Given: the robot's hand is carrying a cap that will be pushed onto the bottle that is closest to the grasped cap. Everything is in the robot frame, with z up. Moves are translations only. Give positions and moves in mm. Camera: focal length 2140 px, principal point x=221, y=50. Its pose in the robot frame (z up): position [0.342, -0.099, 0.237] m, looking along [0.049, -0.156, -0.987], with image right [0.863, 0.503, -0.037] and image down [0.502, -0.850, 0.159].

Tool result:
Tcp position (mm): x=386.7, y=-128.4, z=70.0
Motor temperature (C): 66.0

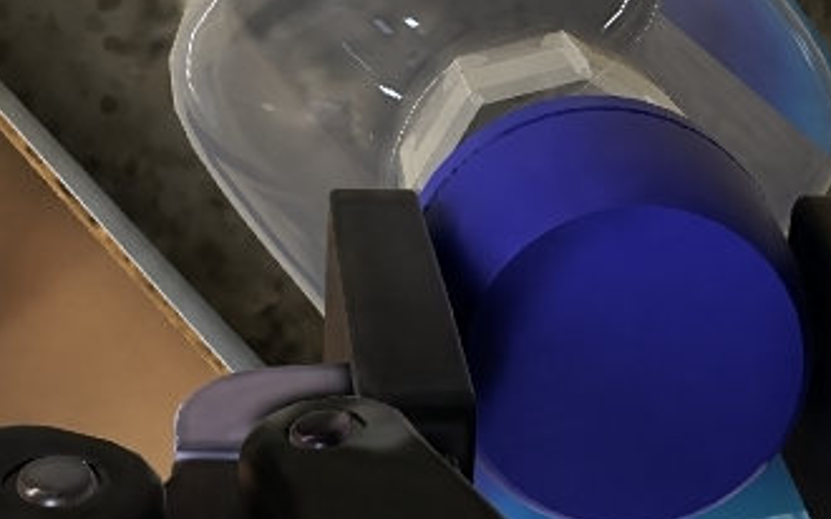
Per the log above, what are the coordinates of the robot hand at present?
x=386.7, y=-128.4, z=70.0
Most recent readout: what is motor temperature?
66.0 C
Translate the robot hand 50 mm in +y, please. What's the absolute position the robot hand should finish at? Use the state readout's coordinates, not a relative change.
x=386.7, y=-78.4, z=70.0
